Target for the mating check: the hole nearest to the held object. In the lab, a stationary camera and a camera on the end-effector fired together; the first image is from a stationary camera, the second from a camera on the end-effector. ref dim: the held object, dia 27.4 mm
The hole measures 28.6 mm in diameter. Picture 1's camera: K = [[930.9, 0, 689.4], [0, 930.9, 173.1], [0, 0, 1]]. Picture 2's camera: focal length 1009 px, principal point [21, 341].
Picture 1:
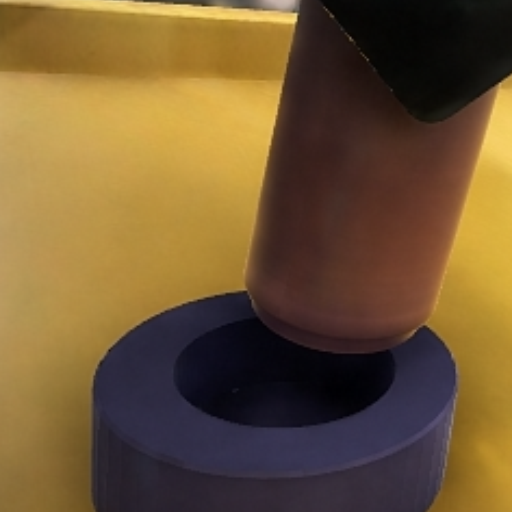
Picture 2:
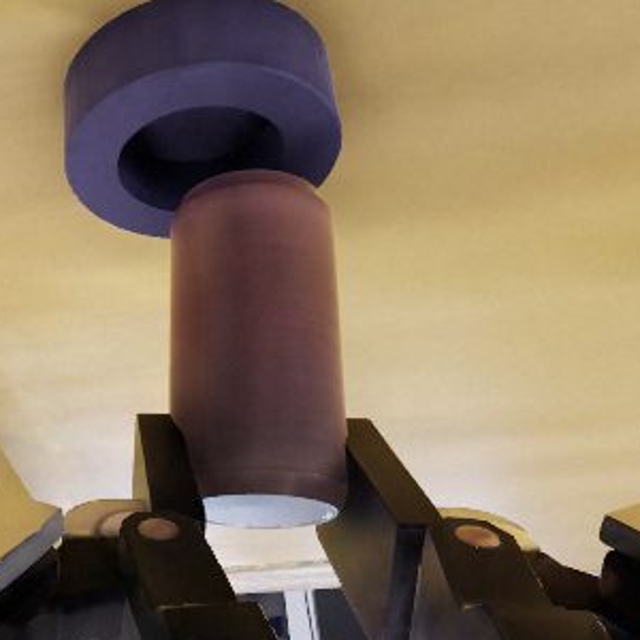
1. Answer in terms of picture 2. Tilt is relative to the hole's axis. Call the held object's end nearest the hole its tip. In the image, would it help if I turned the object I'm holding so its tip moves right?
No
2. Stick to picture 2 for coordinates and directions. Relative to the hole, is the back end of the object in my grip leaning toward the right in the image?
No
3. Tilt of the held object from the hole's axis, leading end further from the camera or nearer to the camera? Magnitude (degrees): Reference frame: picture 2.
nearer, 5°
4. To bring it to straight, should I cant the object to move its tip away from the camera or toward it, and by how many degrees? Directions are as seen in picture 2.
Tip away from the camera, 5°
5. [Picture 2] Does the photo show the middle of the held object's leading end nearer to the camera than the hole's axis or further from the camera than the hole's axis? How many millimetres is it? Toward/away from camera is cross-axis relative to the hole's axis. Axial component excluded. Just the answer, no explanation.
further, 8.5 mm
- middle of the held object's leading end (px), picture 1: [338, 307]
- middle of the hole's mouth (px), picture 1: [289, 366]
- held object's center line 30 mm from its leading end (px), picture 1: [383, 126]
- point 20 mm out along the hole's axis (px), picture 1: [301, 236]
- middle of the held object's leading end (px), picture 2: [250, 205]
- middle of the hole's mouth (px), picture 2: [201, 163]
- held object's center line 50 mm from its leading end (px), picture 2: [257, 486]
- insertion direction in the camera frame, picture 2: [0.00, -0.88, 0.48]
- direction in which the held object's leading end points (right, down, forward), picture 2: [0.06, -0.92, 0.38]
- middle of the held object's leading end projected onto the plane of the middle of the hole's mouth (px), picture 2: [247, 186]
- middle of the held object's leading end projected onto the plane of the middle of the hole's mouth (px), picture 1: [335, 331]
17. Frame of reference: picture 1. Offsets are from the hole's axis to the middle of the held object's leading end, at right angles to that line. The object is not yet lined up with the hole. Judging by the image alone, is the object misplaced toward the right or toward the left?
Toward the right
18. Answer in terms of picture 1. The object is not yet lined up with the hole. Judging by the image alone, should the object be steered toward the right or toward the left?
Toward the left
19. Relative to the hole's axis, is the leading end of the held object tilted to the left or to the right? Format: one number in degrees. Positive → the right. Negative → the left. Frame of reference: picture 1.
-6
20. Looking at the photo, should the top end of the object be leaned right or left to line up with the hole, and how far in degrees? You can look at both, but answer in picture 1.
Left, 6°
